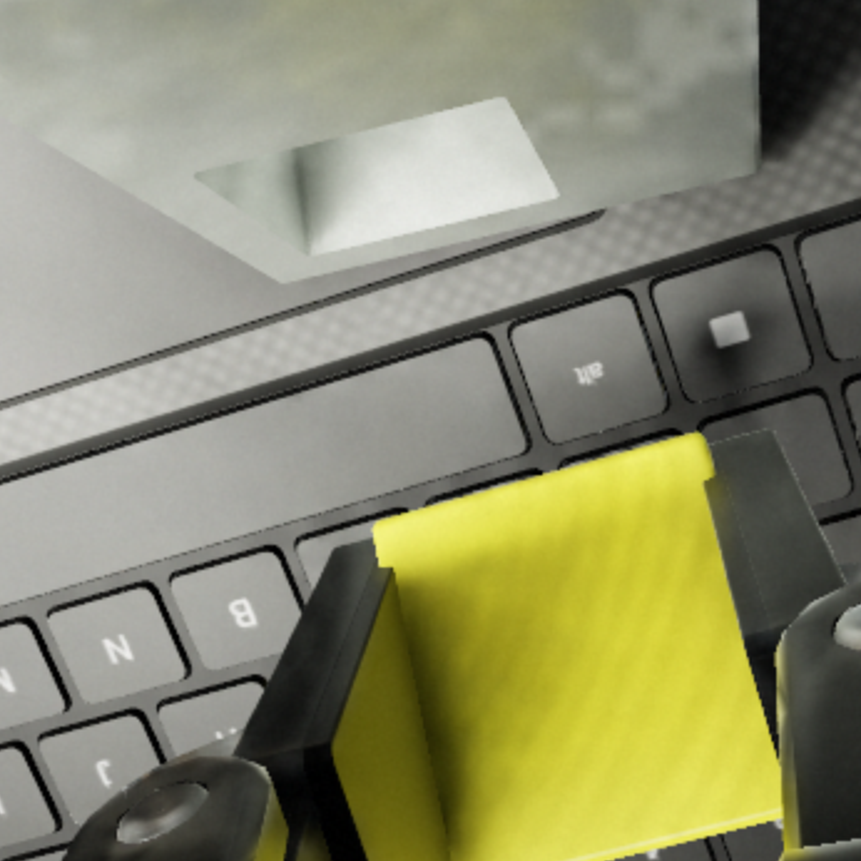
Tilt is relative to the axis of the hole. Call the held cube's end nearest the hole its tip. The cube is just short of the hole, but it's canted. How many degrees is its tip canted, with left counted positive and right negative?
+3°

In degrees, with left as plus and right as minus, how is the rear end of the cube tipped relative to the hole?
-3°

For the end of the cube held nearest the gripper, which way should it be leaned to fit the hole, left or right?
left

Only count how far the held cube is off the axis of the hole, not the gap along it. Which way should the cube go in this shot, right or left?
It should go left.

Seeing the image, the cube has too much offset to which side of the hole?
The right

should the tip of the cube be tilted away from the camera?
no
